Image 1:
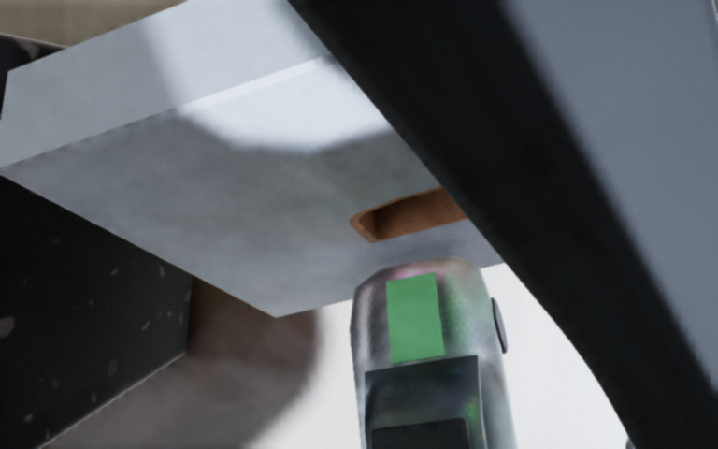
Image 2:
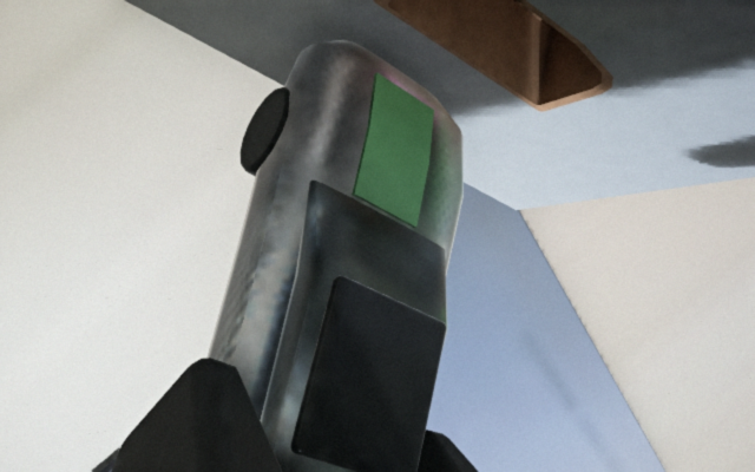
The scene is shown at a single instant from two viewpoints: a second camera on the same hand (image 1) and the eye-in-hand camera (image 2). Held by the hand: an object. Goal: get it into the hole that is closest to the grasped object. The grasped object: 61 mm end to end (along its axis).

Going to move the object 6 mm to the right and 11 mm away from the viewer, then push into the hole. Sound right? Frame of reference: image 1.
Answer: Not yet. That move goes the wrong way. Tilt the object's rear end 3.2° to the right and 2.1° away from the viewer, pivoting on its leading end. Move the object 6 mm to the right and 11 mm toward the viewer. Then slide it straight in.
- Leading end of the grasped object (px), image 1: [415, 265]
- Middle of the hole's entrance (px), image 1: [439, 207]
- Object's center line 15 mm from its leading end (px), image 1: [426, 350]
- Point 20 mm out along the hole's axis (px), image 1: [467, 330]
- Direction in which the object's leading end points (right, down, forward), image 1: [-0.08, -0.89, 0.45]
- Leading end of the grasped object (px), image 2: [389, 74]
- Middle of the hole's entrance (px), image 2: [507, 43]
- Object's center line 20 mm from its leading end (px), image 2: [347, 242]
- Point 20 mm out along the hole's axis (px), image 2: [474, 218]
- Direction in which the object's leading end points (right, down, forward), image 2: [0.22, -0.92, 0.33]
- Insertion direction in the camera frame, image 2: [0.21, -0.94, 0.27]
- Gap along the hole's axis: 5 mm
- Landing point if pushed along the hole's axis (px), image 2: [397, 36]
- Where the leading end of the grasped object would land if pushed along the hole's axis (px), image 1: [410, 240]
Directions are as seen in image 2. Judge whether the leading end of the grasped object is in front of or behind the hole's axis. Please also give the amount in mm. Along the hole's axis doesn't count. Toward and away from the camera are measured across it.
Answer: 3 mm behind
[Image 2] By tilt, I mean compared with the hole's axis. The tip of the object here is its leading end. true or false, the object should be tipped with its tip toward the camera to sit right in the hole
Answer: true
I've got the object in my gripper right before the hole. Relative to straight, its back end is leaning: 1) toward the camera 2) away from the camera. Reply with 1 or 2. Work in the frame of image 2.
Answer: 1
